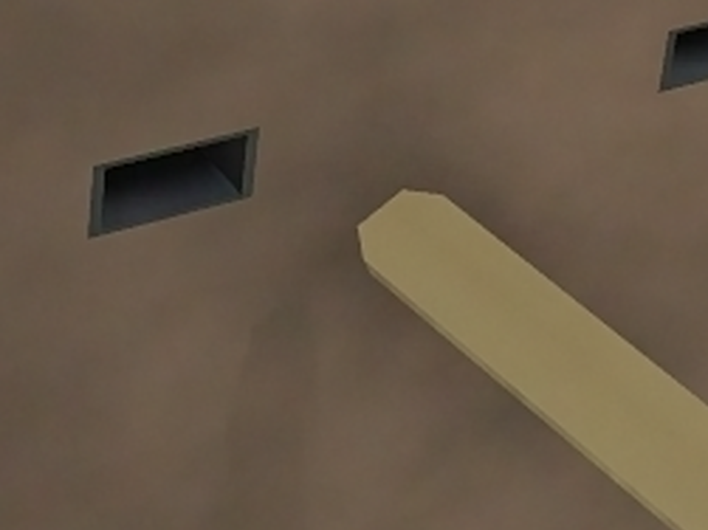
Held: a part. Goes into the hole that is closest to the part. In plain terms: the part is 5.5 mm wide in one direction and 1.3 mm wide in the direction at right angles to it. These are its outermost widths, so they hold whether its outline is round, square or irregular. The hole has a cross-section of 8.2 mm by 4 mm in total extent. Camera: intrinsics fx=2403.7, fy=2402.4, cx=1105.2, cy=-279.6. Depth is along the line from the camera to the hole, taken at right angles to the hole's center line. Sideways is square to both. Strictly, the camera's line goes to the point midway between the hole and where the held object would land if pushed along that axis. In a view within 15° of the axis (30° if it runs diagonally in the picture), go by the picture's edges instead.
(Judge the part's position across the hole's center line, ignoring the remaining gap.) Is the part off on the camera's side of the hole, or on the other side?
the other side
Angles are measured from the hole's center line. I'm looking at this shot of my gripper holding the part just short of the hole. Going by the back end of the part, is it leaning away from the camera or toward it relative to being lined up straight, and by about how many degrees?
Away from the camera, 4°
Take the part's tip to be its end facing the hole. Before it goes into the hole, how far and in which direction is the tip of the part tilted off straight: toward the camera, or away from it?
4° toward the camera
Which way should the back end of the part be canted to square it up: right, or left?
It should be canted left.
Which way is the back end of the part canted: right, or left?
It's canted right.
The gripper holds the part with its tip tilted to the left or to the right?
The tip is tilted to the left.
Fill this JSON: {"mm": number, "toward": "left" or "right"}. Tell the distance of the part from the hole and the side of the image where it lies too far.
{"mm": 6.8, "toward": "right"}
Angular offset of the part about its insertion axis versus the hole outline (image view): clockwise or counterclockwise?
counterclockwise
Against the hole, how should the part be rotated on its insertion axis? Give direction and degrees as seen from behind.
Clockwise 27°
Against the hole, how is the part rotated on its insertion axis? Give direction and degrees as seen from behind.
Anticlockwise 27°
